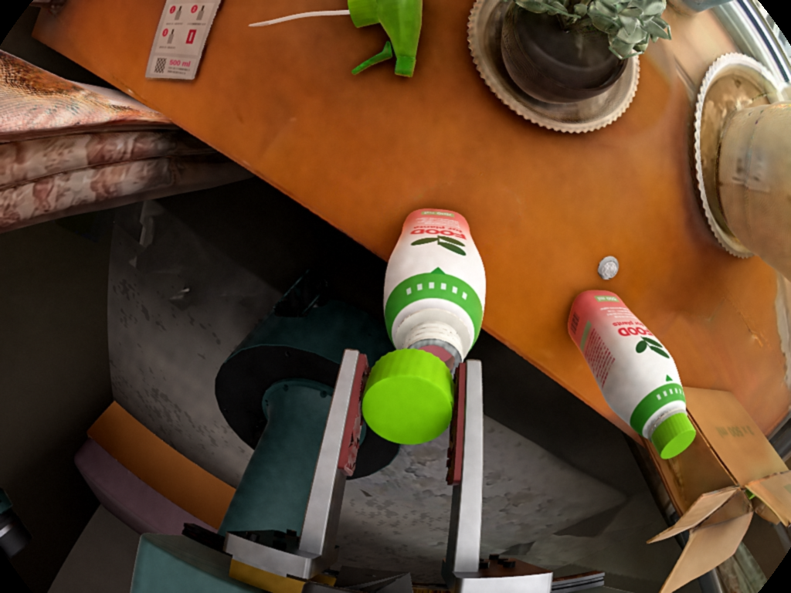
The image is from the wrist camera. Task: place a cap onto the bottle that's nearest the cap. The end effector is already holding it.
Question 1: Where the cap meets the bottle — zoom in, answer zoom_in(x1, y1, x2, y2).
zoom_in(350, 310, 500, 460)
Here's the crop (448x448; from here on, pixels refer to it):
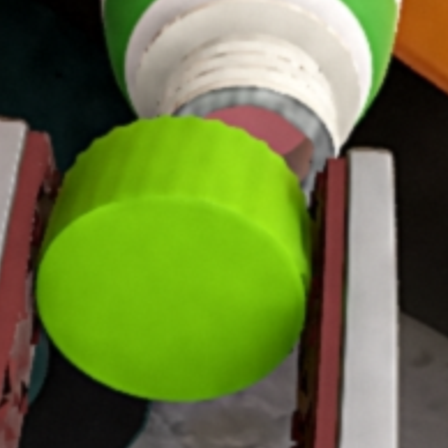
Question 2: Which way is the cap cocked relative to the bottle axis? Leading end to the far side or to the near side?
Far side
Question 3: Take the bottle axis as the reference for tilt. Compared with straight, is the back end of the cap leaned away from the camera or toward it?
Toward the camera
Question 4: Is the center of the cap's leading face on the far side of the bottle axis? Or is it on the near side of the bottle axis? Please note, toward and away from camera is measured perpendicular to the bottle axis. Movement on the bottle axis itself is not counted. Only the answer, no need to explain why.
Near side
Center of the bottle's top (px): (244, 160)
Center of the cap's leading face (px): (182, 226)
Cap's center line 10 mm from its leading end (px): (174, 274)
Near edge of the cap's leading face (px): (189, 114)
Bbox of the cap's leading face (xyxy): [55, 115, 309, 322]
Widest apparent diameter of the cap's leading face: 255 px
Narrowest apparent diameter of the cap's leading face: 207 px
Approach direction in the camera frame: [0.12, -0.44, 0.89]
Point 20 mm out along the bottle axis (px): (239, 260)
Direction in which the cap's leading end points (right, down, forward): [0.13, -0.32, 0.94]
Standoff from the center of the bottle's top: 17.2 mm
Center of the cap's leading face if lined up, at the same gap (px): (240, 245)
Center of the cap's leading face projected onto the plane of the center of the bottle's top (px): (192, 143)
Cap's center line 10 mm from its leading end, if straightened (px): (174, 283)
